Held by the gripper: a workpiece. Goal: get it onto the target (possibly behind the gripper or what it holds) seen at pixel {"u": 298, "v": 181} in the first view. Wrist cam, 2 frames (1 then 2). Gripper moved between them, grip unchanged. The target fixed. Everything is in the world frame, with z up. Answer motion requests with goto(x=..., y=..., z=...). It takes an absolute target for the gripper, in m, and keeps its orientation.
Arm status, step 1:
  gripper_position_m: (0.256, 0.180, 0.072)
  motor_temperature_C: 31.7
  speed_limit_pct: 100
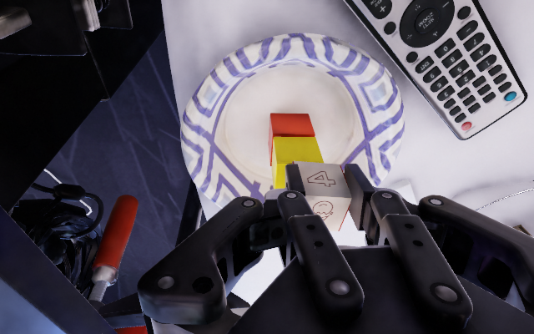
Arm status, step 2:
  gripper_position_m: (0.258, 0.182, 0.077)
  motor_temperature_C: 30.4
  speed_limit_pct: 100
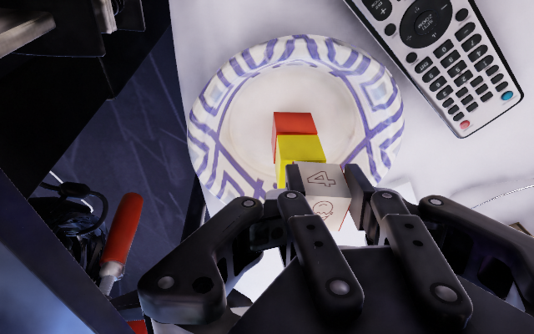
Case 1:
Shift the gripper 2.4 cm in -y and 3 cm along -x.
goto(x=0.228, y=0.158, z=0.077)
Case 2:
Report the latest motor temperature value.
30.4 C
